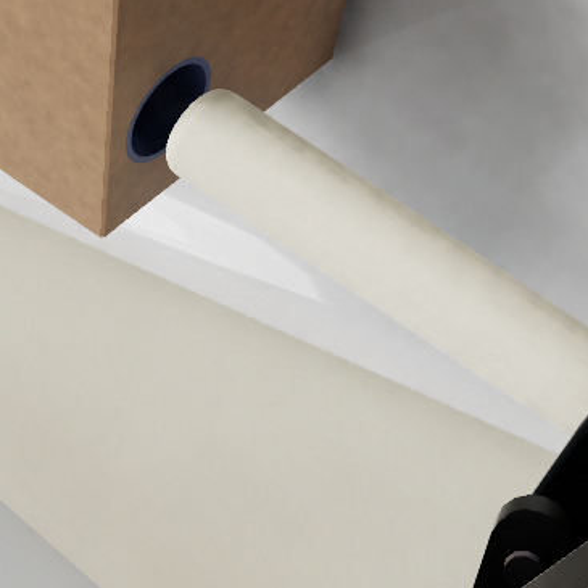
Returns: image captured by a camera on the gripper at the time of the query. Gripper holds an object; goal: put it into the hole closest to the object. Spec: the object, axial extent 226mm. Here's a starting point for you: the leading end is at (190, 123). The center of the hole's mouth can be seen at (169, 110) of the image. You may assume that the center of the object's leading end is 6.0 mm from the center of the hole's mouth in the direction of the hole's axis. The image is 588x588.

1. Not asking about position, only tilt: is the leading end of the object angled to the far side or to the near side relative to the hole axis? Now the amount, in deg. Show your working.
If it were straight, the object would be seen about 66° from end-on
It's seen about 71° from end-on
Its tail end leans 71 - 66 = 5° to the far side, so its leading end points to the near side
Answer: Near side, 5 degrees
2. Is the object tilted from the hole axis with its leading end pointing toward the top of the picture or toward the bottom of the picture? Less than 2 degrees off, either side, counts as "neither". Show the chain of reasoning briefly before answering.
Leading end at (190, 123)
50 mm back along its center line: (484, 318)
If it were straight, that would be at (481, 316)
The difference has a component of 0.6 px toward the bottom of the picture
At about 7.31 px/mm, that's 0.6 / 7.31 = 0.1 mm
Its tail end leans asin(0.1 / 50) = 0° that way
Answer: neither
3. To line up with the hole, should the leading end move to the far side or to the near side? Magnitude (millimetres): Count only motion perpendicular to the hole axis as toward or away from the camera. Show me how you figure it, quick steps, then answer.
Leading end at (190, 123), hole at (169, 110)
Gap along the axis ≈ 6.0 mm
Pushed straight in, it lands at (156, 101)
Its miss has a component of 16.0 px to the near side
Scale that way ≈ 3.07 px/mm
Offset = 16.0 / 3.07 = 5.2 mm
Answer: Far side, 5.2 mm
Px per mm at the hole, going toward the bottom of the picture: 6.9
